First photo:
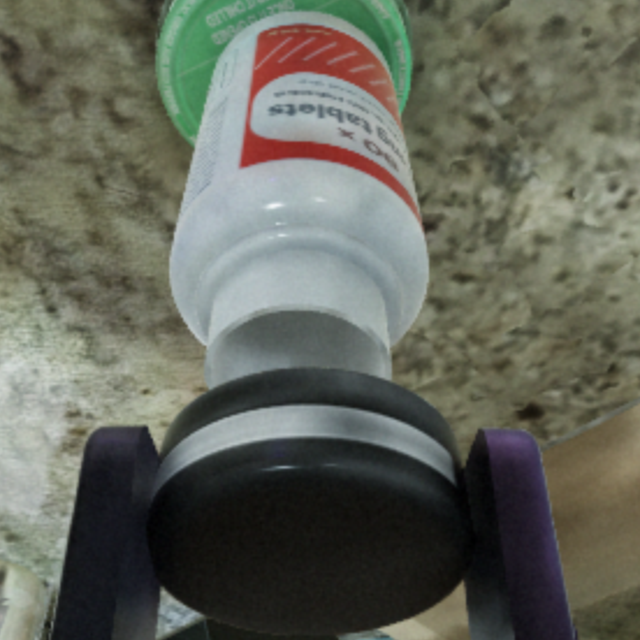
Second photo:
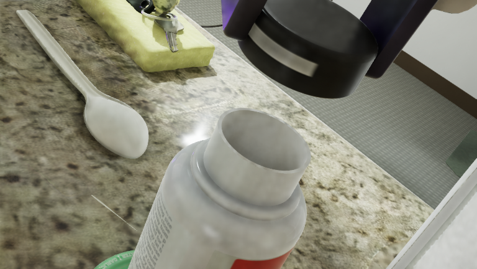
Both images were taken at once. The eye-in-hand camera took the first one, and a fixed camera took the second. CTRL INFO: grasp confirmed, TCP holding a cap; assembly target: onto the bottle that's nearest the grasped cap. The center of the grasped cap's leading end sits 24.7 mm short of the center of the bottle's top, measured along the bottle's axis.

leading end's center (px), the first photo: (310, 462)
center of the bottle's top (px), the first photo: (298, 374)
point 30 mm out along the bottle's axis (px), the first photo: (296, 540)
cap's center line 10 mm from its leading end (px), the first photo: (309, 533)
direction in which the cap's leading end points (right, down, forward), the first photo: [0.00, -0.61, 0.79]
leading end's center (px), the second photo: (297, 58)
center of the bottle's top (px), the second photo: (265, 138)
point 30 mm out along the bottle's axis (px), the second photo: (306, 58)
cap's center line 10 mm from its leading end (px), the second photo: (311, 30)
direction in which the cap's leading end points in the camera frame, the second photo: [-0.35, 0.74, 0.57]
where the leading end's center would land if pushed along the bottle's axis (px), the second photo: (266, 121)
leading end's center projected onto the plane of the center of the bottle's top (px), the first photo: (309, 331)

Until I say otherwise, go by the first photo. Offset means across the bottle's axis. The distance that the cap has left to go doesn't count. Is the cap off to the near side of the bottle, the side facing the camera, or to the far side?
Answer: near

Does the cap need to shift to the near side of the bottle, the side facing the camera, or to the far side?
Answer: far

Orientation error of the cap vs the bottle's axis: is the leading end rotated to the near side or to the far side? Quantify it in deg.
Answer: near side, 2°

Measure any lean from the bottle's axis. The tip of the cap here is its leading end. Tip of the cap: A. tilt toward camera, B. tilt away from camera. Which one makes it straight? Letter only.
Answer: B

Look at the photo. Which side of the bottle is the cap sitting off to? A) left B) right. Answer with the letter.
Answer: B

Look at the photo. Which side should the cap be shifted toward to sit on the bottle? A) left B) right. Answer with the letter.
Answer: A
